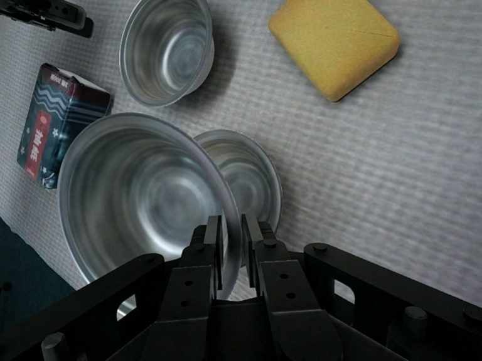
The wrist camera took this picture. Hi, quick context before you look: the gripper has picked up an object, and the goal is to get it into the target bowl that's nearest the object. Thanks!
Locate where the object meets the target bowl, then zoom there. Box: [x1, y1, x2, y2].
[50, 50, 310, 310]
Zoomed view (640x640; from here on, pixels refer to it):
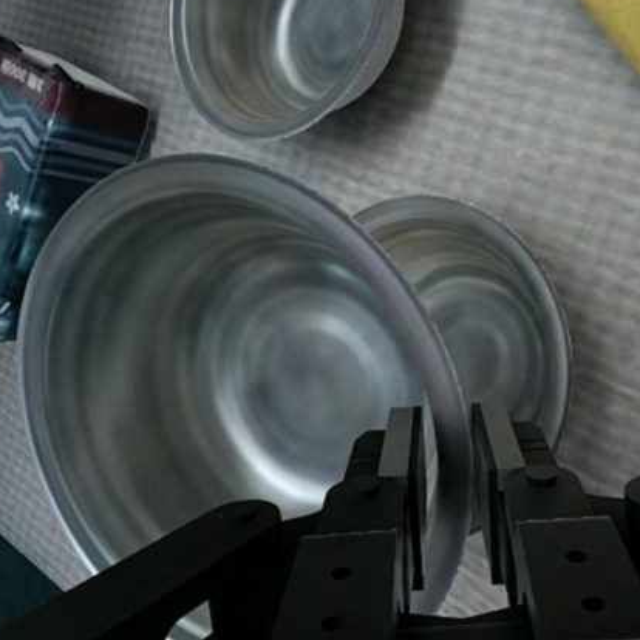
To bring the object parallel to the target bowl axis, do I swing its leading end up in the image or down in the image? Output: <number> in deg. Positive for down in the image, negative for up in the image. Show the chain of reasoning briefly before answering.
Leading end at [319, 385]
30 mm back along its center line: [255, 417]
If it were straight, that would be at [242, 393]
The difference has a component of 25.0 px down in the image
At about 3.85 px/mm, that's 25.0 / 3.85 = 6.5 mm
Its tail end leans asin(6.5 / 30) = 13° that way, so its leading end points up in the image
Answer: 13
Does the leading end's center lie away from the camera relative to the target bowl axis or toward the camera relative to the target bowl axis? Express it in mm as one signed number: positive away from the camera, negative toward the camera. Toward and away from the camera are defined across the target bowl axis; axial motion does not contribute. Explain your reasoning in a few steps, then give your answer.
Leading end at [319, 385], target bowl at [409, 367]
Gap along the axis ≈ 65.5 mm
Pushed straight in, it lands at [435, 373]
Its miss has a component of 25.1 px toward the camera
Scale that way ≈ 2.21 px/mm
Offset = 25.1 / 2.21 = 11.4 mm
Answer: -11.4
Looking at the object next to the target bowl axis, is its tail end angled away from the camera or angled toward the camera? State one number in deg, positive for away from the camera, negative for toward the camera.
-6
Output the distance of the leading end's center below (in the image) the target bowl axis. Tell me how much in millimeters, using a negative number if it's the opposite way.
3.2
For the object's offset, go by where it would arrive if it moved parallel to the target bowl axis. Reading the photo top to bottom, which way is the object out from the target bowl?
Toward the bottom
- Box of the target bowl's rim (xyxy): [293, 214, 552, 522]
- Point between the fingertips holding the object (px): [449, 459]
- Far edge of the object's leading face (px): [226, 396]
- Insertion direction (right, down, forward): [0.48, 0.01, 0.87]
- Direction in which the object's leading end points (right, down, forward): [0.37, -0.20, 0.91]
